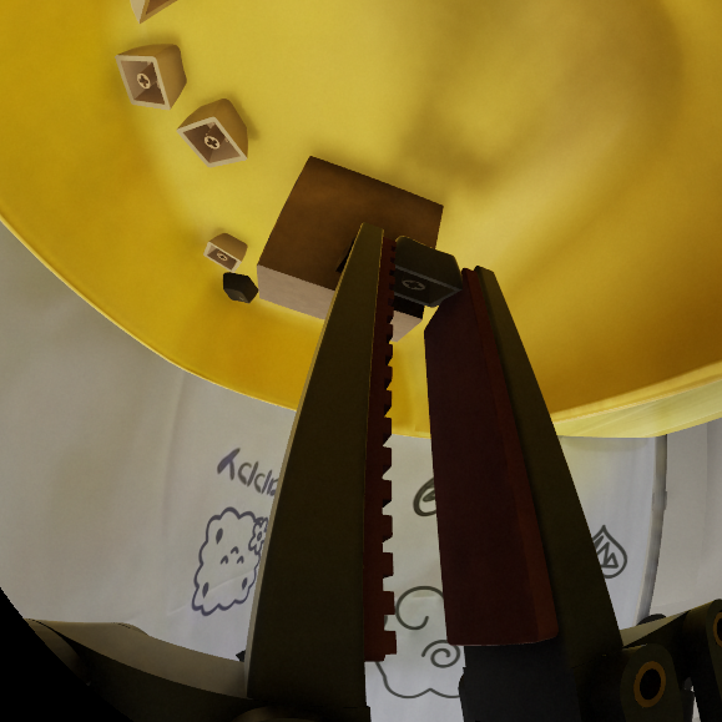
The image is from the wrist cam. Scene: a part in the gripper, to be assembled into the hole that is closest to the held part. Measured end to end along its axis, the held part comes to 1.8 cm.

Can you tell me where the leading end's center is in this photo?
(404, 279)
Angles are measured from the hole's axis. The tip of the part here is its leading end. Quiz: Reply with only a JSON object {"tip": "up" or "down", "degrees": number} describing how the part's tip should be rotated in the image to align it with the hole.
{"tip": "down", "degrees": 10.2}
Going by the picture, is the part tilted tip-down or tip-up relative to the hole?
tip-up
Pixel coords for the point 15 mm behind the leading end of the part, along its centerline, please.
(427, 262)
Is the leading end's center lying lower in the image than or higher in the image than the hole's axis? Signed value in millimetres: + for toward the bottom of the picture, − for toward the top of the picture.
4.8
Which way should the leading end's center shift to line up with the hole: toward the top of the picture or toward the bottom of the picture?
Up
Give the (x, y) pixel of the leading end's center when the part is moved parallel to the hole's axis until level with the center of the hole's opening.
(400, 285)
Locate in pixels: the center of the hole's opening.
(375, 263)
